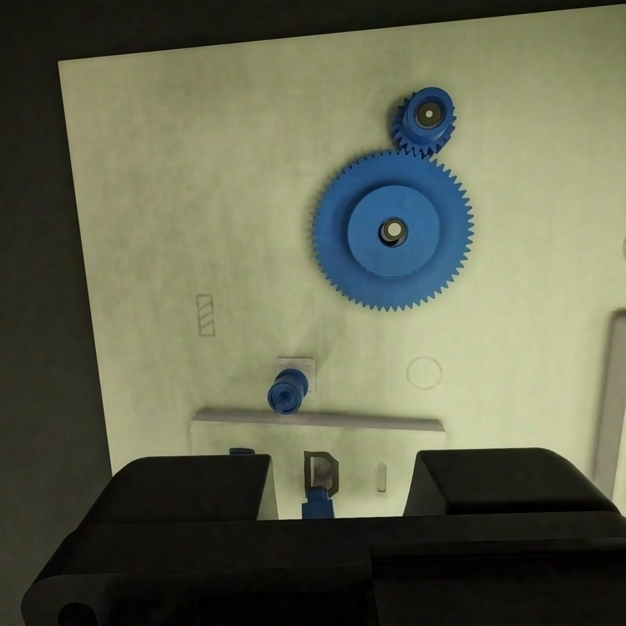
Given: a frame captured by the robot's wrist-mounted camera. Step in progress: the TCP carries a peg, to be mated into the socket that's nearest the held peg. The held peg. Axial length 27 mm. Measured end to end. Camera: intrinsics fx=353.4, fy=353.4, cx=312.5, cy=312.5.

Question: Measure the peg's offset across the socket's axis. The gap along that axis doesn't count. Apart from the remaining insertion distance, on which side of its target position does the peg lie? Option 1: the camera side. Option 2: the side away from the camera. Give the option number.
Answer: 2
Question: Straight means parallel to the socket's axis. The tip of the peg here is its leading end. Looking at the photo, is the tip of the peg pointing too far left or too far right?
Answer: It's pointing too far left.
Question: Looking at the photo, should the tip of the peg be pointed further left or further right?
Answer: It should be pointed further right.
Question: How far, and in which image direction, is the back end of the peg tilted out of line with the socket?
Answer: 10° to the right
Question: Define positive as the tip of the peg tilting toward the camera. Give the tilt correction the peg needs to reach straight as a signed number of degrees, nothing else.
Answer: -6
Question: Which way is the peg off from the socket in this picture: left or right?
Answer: right
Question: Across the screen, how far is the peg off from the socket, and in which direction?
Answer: 1 mm to the right
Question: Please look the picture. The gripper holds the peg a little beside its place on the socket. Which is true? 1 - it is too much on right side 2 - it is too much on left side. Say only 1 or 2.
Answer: 1
